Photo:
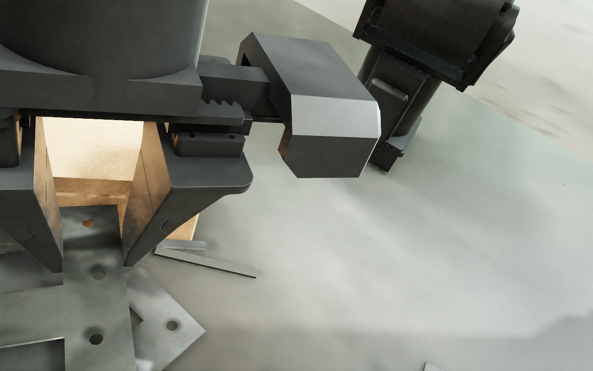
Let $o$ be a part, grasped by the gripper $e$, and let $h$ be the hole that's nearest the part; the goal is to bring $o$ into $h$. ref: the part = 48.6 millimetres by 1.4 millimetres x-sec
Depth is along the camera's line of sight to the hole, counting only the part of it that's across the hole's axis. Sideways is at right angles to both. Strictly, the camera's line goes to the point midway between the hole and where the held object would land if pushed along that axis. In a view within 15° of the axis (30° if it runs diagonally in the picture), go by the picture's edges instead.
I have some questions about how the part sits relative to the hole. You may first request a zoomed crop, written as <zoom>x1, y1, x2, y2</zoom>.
<zoom>0, 101, 270, 371</zoom>
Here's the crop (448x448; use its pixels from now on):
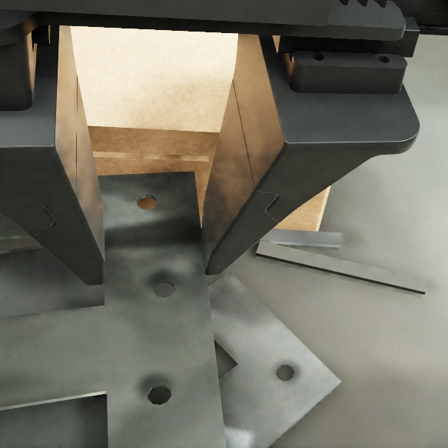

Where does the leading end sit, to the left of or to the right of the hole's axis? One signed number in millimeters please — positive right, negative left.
-3.0

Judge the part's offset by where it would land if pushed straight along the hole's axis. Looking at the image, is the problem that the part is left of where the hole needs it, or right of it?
It's left of it.

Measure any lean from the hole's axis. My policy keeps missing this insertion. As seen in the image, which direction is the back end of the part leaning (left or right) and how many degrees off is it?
Right, 6 degrees

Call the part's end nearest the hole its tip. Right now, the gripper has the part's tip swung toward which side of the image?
Left

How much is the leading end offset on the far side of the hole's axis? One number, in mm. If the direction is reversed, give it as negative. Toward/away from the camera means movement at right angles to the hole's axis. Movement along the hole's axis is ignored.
+2.3

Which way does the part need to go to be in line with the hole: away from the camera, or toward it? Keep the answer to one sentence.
It needs to go toward the camera.

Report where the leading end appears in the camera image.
x=98, y=177

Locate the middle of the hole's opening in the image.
x=113, y=155

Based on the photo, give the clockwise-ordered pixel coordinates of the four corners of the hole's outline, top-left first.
x=8, y=147, x=209, y=156, x=208, y=161, x=9, y=153

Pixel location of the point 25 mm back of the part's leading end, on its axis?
x=99, y=254

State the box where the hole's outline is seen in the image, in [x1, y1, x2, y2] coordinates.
[8, 147, 209, 161]

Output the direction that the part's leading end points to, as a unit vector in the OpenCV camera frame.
[-0.31, -0.75, 0.59]

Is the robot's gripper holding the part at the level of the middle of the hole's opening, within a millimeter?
no

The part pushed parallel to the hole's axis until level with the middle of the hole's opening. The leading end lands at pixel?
x=100, y=159

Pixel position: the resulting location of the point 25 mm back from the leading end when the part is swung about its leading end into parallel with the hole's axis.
x=88, y=254

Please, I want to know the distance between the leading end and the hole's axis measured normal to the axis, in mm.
3.7
